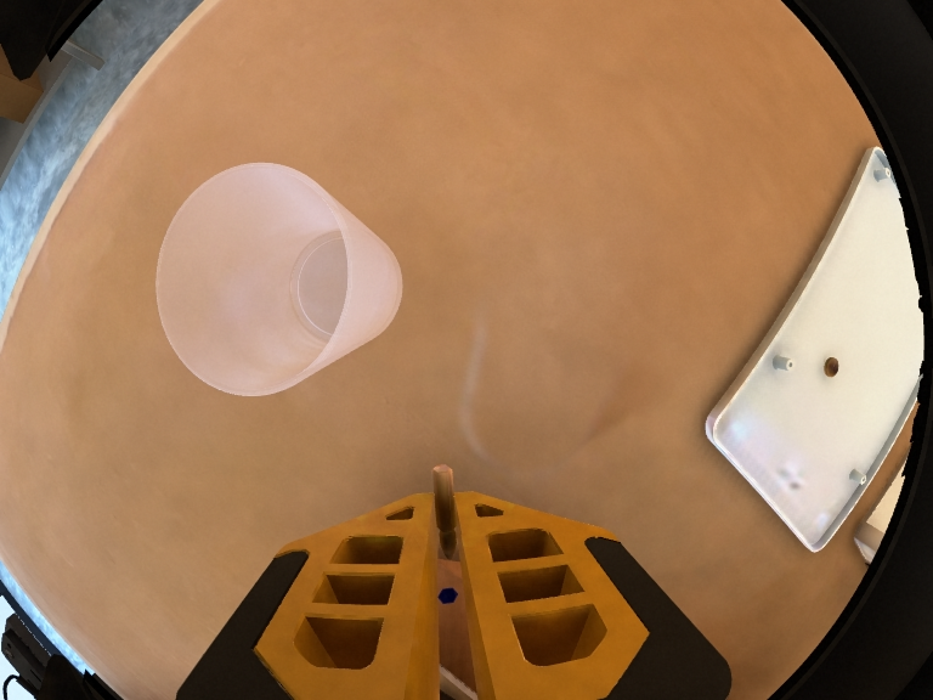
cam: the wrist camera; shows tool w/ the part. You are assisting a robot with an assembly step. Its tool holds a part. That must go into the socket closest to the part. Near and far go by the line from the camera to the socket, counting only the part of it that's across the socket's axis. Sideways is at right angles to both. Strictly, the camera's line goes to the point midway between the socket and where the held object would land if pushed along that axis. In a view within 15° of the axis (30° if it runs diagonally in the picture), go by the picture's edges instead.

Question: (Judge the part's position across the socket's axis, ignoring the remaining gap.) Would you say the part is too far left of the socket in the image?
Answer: No
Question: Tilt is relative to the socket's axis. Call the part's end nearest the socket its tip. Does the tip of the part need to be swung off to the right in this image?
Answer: Yes.
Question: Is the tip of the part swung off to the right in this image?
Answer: No.
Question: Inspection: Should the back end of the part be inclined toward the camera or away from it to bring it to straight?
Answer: The back end should be inclined 11° toward the camera.
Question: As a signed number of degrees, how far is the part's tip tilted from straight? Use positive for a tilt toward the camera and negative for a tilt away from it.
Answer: +11°
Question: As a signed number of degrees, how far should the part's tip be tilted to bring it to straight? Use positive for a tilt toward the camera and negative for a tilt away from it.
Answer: -11°
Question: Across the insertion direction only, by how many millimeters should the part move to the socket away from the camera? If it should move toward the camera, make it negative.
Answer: +2.9 mm
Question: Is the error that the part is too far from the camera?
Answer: No
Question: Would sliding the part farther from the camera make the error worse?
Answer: No
